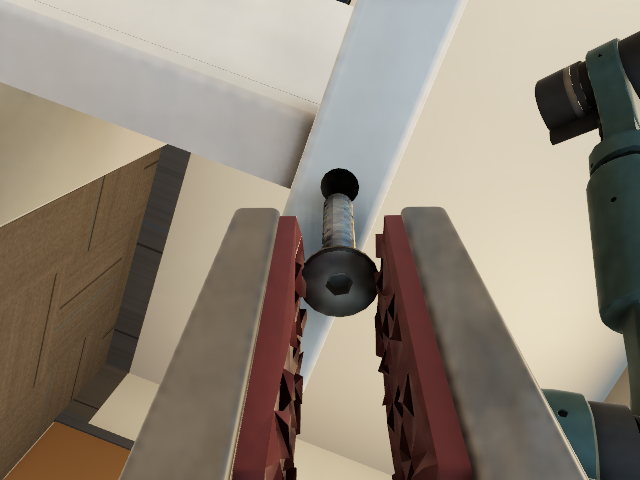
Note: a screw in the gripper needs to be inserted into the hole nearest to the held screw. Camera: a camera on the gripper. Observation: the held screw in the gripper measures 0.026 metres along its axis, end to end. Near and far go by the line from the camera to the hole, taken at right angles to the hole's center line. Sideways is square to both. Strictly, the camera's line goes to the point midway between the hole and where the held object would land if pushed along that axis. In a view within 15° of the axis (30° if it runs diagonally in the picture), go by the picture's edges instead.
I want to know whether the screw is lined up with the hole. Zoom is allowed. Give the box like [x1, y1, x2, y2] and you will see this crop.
[230, 130, 420, 320]
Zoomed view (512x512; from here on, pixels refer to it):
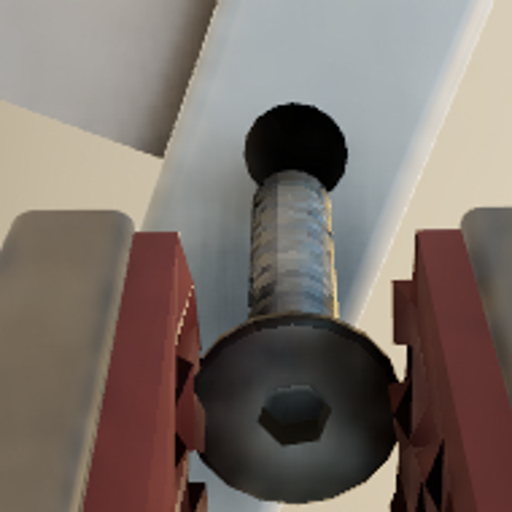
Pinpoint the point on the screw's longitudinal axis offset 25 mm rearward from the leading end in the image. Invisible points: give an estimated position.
(294, 407)
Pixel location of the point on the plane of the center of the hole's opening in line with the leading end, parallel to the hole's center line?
(292, 200)
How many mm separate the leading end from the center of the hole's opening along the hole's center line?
0.6 mm
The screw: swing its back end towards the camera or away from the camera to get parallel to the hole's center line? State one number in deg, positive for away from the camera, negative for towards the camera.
-1
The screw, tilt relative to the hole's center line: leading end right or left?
left
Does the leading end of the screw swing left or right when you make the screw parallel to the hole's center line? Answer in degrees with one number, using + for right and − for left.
8
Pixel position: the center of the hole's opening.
(295, 153)
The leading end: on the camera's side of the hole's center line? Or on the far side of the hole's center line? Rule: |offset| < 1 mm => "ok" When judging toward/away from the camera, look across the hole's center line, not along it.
far side
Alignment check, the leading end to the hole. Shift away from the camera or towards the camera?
towards
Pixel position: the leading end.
(290, 202)
